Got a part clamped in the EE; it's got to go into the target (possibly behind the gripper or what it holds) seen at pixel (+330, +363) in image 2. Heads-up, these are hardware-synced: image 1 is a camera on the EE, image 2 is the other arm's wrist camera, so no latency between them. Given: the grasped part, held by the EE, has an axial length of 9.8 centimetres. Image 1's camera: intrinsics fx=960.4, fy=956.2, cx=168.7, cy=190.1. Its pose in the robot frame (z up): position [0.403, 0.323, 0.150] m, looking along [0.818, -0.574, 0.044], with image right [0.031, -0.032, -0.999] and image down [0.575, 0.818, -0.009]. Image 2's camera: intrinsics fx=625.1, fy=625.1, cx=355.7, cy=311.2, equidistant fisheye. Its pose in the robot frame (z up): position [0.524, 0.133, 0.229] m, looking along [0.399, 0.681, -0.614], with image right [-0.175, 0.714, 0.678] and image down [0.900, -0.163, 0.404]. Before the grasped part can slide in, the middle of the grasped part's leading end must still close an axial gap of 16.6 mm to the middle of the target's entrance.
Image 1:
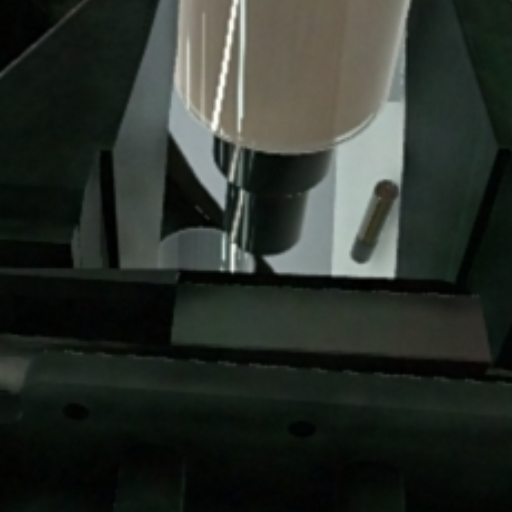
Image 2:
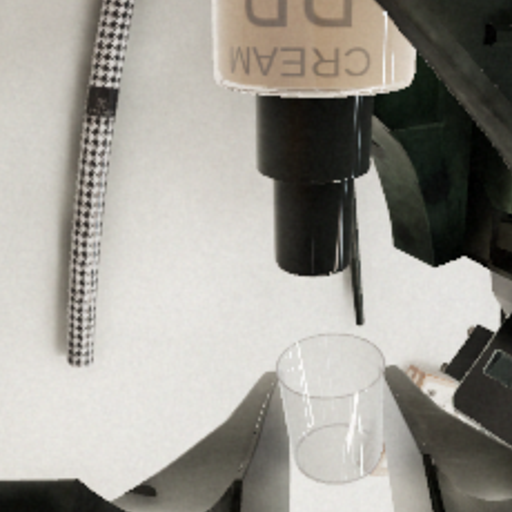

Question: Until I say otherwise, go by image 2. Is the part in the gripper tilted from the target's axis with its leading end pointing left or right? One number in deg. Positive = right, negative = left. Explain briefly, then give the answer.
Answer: Leading end at (313, 263)
50 mm back along its center line: (314, 17)
If it were straight, that would be at (294, 18)
The difference has a component of 20.0 px right
At about 5.52 px/mm, that's 20.0 / 5.52 = 3.6 mm
Its tail end leans asin(3.6 / 50) = 4° that way, so its leading end points left
=> -4
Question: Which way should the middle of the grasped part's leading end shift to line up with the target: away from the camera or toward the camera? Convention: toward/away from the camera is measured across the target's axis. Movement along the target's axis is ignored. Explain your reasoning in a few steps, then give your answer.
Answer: Image 2: leading end at (313, 263), target at (330, 363)
Image 1: leading end at (262, 229), target at (203, 262)
Let g be the gap along the axis, d the offset away from image 2's camera, and s the offset to the right in image 2
s ≈ -1.8 mm
In image 2 it looks 21.0 mm out along the axis: 0.81 g + 0.59 d + 0.01 s = 21.0
In image 1 it looks 7.5 mm out along the axis: 0.71 g - 0.41 d - 0.57 s = 7.5
Solving: g = 16.6 mm, d = 12.9 mm
=> toward
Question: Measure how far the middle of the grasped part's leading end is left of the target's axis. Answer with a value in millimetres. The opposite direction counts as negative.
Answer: 1.8
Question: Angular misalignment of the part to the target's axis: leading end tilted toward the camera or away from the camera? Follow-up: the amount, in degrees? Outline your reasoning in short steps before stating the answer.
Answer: If it were straight, the part would be seen about 63° from end-on
It's seen about 65° from end-on
Its tail end leans 65 - 63 = 2° away from the camera, so its leading end points toward the camera
=> toward, 2°
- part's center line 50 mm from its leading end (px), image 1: (287, 28)
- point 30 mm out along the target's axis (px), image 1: (210, 156)
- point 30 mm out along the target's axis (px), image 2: (319, 228)
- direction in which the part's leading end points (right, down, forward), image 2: [-0.03, 0.87, 0.49]
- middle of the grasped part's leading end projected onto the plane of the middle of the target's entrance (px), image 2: (318, 329)
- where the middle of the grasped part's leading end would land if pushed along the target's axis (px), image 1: (256, 285)
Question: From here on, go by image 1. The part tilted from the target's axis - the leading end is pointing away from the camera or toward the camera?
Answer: away
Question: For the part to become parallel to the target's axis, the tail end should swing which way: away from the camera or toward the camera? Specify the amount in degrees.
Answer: away, 5°
